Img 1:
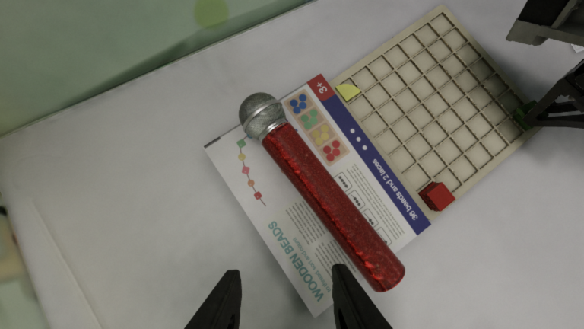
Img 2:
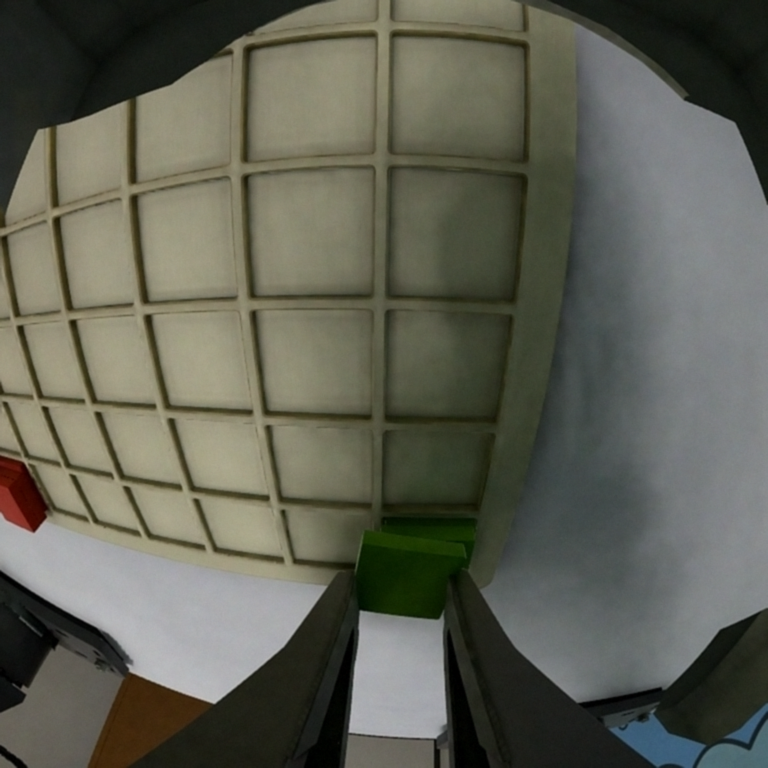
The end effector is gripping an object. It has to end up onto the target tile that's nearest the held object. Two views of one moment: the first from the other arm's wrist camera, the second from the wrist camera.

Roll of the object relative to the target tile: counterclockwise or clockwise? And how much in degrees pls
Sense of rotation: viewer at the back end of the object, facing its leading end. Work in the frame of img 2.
Clockwise, 10°
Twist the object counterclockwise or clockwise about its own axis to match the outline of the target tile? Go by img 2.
Counterclockwise
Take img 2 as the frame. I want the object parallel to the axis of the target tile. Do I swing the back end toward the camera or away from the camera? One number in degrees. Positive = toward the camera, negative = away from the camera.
-9
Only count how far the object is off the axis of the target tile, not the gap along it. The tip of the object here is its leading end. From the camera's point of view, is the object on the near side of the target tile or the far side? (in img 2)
The near side.
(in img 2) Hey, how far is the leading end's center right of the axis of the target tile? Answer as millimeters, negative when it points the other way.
-6
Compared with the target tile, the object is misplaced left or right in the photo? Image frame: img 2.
Left
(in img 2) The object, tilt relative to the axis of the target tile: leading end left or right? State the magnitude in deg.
Left, 1°
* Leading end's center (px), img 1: (529, 113)
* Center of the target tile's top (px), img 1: (531, 115)
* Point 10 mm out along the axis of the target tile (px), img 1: (540, 113)
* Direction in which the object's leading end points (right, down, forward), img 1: [0.04, 0.27, 0.96]
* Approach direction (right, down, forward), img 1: [-0.04, 0.15, 0.99]
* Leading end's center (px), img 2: (404, 571)
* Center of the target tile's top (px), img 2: (424, 569)
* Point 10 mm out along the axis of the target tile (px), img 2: (425, 598)
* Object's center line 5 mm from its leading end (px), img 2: (404, 585)
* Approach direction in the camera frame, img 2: [0.05, -0.44, 0.89]
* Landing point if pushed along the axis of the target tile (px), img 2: (404, 556)
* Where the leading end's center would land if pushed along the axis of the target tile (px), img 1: (525, 115)
